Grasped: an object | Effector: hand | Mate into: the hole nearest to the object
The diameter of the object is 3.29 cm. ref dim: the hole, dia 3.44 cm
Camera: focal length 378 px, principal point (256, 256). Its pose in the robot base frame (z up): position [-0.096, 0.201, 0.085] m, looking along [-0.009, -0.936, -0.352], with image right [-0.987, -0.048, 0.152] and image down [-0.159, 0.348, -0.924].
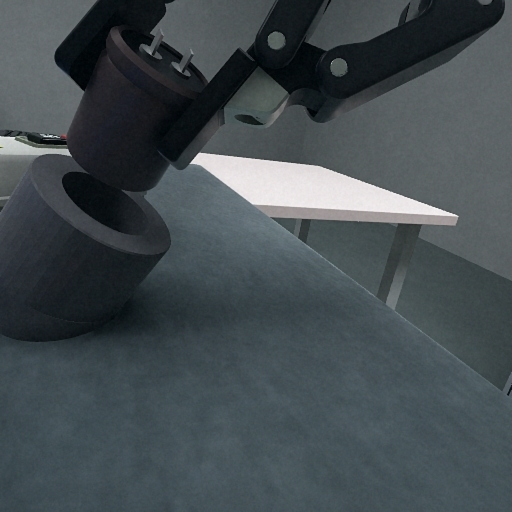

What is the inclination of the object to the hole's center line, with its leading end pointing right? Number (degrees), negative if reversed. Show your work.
Leading end at (114, 159)
30 mm back along its center line: (153, 85)
If it were straight, that would be at (164, 88)
The difference has a component of 9.4 px left
At about 3.48 px/mm, that's 9.4 / 3.48 = 2.7 mm
Its back end leans asin(2.7 / 30) = 5° that way, so its leading end points right
Final answer: +5
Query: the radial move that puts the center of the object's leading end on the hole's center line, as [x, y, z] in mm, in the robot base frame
[-5.4, -1.9, -3.3]
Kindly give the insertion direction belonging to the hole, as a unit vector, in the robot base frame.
[0.52, 0.00, -0.85]
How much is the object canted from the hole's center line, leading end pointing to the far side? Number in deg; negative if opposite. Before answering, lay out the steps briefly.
If it were straight, the object would be seen about 71° from end-on
It's seen about 59° from end-on
Its back end leans 71 - 59 = 12° to the near side, so its leading end points to the far side
Final answer: +12
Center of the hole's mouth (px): (108, 203)
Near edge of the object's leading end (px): (99, 181)
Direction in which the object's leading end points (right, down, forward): [-0.59, 0.64, 0.50]
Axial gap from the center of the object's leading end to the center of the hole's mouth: 15.3 mm
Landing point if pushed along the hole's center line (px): (92, 192)
